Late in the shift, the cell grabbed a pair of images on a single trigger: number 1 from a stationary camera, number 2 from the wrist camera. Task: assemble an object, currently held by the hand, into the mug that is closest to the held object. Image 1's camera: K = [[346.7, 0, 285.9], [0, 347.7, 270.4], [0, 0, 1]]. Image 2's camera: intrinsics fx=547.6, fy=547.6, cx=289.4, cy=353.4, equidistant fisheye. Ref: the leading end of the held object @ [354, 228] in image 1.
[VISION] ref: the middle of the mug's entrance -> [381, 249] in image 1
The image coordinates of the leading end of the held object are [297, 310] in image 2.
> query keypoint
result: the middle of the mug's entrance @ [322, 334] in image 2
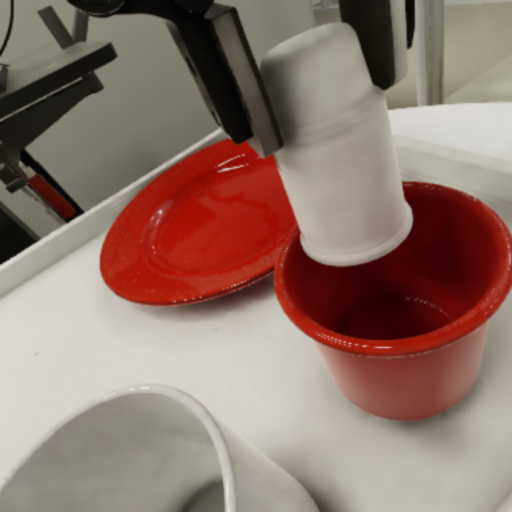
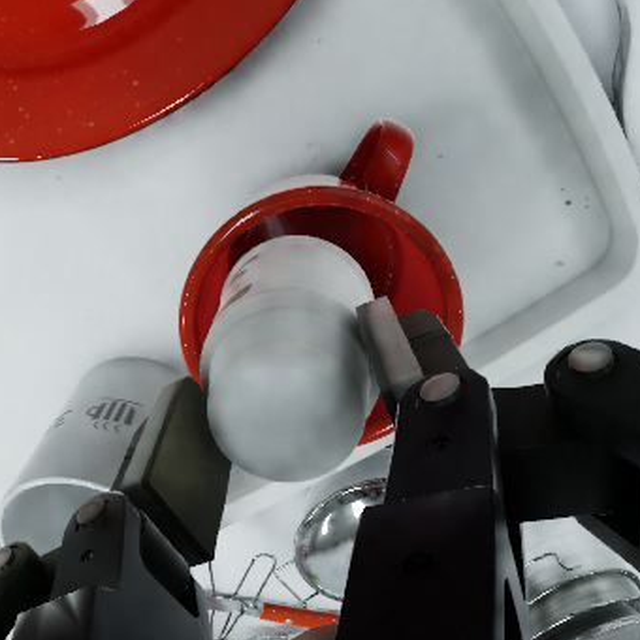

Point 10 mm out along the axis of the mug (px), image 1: [378, 231]
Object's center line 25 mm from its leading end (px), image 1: [339, 175]
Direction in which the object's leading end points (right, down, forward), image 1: [0.34, 0.70, 0.63]
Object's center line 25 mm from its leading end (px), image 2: [294, 338]
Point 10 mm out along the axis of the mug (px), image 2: [324, 348]
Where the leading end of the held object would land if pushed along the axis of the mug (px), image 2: [297, 303]
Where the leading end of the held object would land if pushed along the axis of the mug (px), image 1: [356, 238]

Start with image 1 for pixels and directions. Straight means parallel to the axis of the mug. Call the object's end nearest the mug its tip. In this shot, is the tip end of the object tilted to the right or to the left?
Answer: It's tilted to the right.

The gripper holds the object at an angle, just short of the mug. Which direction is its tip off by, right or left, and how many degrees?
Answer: Right, 2 degrees

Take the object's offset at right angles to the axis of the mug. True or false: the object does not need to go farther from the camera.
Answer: True

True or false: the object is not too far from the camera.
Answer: False

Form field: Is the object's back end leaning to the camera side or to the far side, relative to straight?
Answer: The back end leans 4° to the far side.
